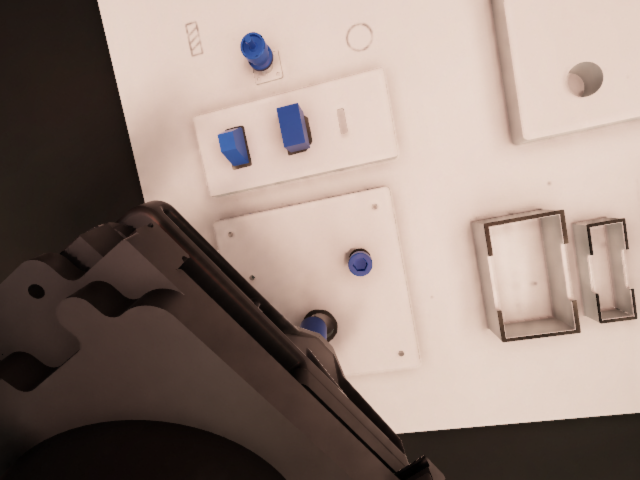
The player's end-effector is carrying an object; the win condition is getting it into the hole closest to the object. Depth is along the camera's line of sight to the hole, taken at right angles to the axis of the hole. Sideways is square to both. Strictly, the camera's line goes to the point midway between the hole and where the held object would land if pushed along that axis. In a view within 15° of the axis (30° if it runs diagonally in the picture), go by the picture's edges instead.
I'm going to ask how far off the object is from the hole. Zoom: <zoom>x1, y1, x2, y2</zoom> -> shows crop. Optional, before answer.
<zoom>260, 280, 360, 380</zoom>
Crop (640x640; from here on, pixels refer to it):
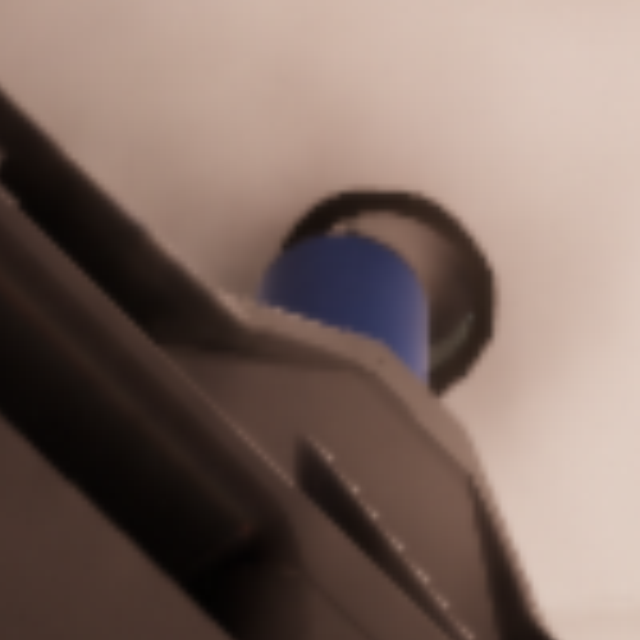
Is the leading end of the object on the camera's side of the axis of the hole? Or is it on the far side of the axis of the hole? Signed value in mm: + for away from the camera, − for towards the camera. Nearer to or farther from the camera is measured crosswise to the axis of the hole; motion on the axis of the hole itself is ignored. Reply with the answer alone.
-0.3
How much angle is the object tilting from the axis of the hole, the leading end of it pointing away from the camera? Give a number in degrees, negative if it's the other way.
-4
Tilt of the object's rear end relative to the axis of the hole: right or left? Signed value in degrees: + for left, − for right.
-8
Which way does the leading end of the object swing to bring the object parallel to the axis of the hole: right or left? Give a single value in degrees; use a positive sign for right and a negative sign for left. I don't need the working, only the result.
+8
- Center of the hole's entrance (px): (384, 299)
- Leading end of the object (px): (340, 308)
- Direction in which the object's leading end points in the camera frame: [0.03, -0.21, 0.98]
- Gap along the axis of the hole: 6.9 mm
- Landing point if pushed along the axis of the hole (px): (351, 282)
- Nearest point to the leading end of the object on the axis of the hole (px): (374, 326)
